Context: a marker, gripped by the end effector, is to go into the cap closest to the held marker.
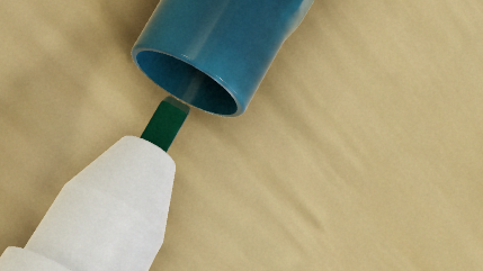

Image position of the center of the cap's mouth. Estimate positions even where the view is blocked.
(186, 83)
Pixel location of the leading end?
(181, 97)
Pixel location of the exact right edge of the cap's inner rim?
(236, 111)
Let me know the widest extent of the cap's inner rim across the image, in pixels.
114
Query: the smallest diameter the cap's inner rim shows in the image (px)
35
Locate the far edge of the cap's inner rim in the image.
(178, 97)
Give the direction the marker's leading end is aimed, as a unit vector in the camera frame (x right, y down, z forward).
[0.49, -0.85, 0.20]
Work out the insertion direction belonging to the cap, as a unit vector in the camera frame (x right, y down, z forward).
[0.49, -0.86, 0.13]
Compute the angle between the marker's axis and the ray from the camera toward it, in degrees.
69.1
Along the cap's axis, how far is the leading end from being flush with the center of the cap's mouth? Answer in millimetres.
3 mm
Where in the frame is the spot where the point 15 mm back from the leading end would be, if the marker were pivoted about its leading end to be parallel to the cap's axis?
(114, 215)
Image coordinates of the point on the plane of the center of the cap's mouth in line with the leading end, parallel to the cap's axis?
(196, 71)
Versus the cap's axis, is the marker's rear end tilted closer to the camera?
Yes
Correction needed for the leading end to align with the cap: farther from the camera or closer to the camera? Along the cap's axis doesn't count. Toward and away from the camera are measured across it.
Farther
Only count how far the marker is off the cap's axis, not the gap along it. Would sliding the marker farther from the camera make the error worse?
No
